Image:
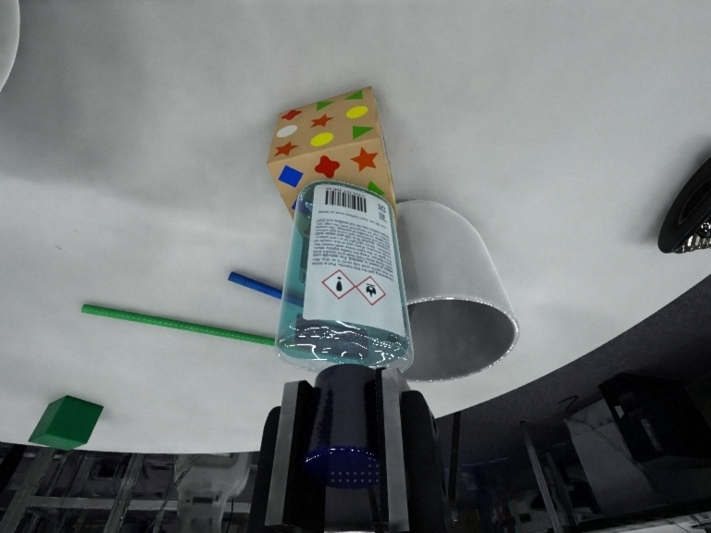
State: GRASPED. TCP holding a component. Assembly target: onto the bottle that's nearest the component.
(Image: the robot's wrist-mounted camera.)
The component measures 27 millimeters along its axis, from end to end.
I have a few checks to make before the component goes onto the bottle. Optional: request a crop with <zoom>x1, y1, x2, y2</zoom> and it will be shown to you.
<zoom>220, 323, 430, 533</zoom>
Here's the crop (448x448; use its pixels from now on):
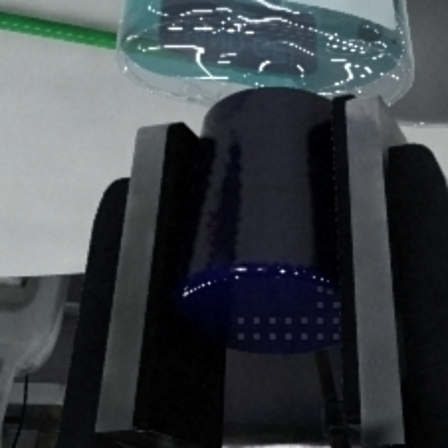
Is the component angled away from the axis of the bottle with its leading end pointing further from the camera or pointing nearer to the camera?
Further
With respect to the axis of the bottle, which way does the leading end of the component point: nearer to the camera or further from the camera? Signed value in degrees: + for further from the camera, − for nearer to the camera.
+10
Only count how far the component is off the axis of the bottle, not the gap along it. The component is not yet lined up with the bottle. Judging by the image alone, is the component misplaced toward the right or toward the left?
Toward the right
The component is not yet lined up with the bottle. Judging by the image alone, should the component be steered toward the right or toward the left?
Toward the left
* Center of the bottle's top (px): (269, 98)
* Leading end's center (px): (279, 133)
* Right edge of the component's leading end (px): (357, 136)
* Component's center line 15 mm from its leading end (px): (273, 228)
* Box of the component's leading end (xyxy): [201, 84, 357, 176]
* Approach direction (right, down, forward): [-0.02, -0.73, 0.68]
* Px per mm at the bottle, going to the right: 6.3
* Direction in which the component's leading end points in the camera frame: [0.05, -0.61, 0.79]
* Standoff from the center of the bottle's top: 6.0 mm
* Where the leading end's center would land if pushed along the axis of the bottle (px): (279, 96)
